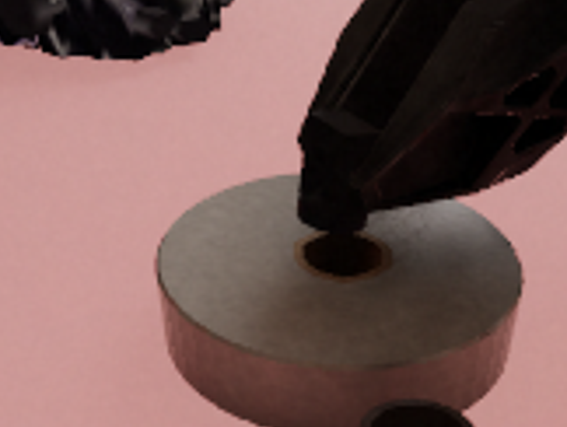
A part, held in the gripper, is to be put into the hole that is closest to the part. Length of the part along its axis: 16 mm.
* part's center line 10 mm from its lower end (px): [339, 161]
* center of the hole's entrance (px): [343, 253]
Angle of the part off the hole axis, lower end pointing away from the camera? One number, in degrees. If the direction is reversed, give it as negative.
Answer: -5.5
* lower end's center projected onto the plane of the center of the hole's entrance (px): [330, 255]
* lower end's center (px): [331, 221]
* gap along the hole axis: 6 mm
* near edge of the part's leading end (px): [330, 236]
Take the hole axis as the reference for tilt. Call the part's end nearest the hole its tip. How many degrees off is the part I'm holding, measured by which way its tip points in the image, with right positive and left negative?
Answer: -6.5°
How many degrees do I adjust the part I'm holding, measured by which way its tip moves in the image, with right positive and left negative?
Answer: 6.5°
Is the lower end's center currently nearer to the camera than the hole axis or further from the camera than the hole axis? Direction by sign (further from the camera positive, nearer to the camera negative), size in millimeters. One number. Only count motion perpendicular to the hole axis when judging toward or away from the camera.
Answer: -1
